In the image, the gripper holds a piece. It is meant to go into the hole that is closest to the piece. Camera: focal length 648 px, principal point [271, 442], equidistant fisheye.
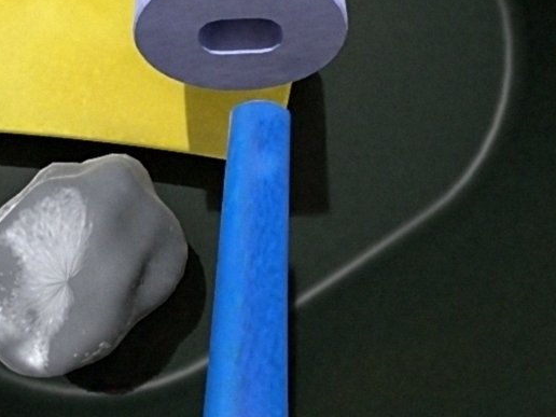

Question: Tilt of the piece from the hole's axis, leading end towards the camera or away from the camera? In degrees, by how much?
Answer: away, 3.6°
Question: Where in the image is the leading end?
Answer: [260, 107]
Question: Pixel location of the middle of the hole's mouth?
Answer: [240, 36]
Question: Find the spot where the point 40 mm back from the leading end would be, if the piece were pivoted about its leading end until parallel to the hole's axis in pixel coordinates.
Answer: [270, 364]
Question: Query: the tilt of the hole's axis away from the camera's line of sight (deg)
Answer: 51.8°
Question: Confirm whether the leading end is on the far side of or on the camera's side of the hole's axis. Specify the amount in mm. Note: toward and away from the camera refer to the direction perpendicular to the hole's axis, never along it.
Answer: far side, 0.5 mm
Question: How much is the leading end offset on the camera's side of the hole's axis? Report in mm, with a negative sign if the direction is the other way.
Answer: -0.5
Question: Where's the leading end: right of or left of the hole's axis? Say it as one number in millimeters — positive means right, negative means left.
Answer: 2.8
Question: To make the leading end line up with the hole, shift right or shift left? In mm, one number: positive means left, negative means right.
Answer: 2.8
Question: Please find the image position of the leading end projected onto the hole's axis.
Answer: [242, 105]
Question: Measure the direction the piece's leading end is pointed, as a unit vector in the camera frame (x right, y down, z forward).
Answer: [0.03, -0.99, 0.10]
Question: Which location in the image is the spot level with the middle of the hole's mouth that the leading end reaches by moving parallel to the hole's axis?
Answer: [257, 37]
